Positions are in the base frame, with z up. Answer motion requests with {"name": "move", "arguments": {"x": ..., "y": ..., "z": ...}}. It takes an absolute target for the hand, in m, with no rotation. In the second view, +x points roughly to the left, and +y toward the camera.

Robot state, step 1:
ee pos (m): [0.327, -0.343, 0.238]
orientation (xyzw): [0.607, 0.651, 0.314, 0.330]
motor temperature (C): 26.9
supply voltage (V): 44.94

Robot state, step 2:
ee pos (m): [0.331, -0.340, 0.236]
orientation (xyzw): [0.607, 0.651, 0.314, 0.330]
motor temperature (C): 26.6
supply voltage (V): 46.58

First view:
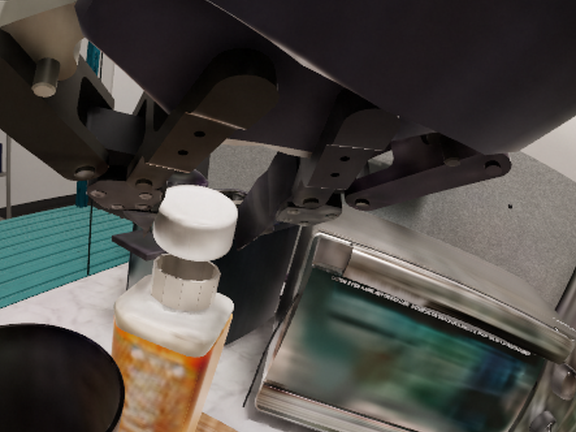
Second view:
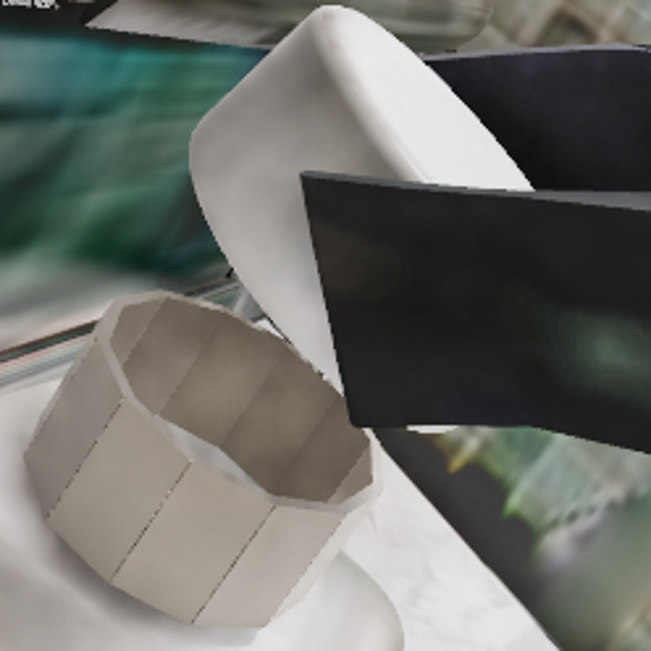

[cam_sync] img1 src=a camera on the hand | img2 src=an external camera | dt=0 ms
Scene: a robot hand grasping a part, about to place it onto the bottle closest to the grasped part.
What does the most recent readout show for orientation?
[0.607, 0.651, 0.314, 0.330]
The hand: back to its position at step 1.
{"name": "move", "arguments": {"x": 0.327, "y": -0.343, "z": 0.238}}
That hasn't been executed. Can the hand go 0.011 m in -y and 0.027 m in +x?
{"name": "move", "arguments": {"x": 0.358, "y": -0.351, "z": 0.236}}
